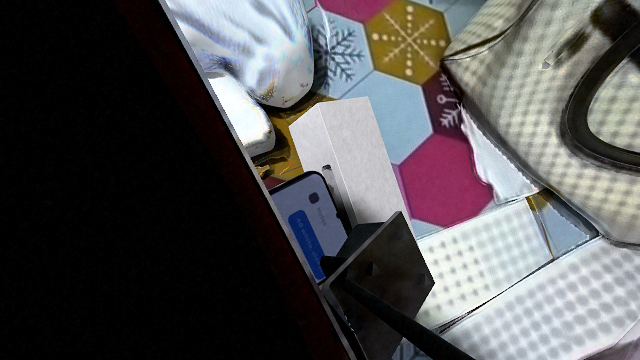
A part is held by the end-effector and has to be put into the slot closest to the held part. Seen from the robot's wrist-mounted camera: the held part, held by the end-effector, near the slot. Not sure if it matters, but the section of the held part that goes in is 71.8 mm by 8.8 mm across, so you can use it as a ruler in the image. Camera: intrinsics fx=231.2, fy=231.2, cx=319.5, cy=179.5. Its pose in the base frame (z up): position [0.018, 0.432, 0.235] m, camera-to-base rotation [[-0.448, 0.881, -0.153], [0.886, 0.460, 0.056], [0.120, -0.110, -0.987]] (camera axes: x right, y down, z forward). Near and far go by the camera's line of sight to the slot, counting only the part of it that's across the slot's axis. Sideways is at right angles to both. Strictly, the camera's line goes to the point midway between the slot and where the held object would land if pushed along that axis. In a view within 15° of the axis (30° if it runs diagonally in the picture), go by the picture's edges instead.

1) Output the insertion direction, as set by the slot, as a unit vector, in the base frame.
[-0.69, 0.58, -0.43]
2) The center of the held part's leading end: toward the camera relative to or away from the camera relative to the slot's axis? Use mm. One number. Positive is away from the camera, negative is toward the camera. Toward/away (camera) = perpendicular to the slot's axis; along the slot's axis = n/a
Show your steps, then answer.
Leading end at [338, 213], slot at [341, 214]
Gap along the axis ≈ 6.3 mm
Pushed straight in, it lands at [345, 209]
Its miss has a component of 5.0 px toward the camera
Scale that way ≈ 0.83 px/mm
Offset = 5.0 / 0.83 = 6.0 mm
So: -6.0
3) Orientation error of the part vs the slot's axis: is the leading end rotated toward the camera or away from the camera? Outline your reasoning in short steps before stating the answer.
If it were straight, the part would be seen about 55° from end-on
It's seen about 70° from end-on
Its tail end leans 70 - 55 = 15° away from the camera, so its leading end points toward the camera
So: Toward
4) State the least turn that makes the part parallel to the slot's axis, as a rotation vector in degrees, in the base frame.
[-8, -13, -5]
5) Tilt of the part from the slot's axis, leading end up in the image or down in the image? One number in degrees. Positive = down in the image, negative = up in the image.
-3
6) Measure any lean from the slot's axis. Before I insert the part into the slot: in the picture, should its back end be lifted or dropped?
Lifted
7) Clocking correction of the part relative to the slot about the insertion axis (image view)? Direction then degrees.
CCW 6 deg
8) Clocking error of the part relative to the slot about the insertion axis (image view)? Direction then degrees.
CW 6 deg
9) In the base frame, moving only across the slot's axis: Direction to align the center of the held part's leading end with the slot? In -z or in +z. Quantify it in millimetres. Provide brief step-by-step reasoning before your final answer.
Move down in the image ≈ 1.7 mm, along [0.60, 0.79, 0.12]
Move away from the camera ≈ 6.0 mm, along [0.41, -0.17, -0.89]
z: 1.7 × 0.12 + 6.0 × -0.89 = -5.1 mm
So: 5.1 mm -z
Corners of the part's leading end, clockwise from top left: [318, 172], [323, 172], [358, 253], [352, 249]
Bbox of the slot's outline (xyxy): [322, 164, 362, 262]
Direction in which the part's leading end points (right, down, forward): [0.84, -0.43, 0.34]
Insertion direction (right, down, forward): [0.77, -0.29, 0.56]
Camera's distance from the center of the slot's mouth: 17.1 cm
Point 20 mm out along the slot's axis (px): [320, 225]
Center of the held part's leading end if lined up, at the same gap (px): [335, 217]
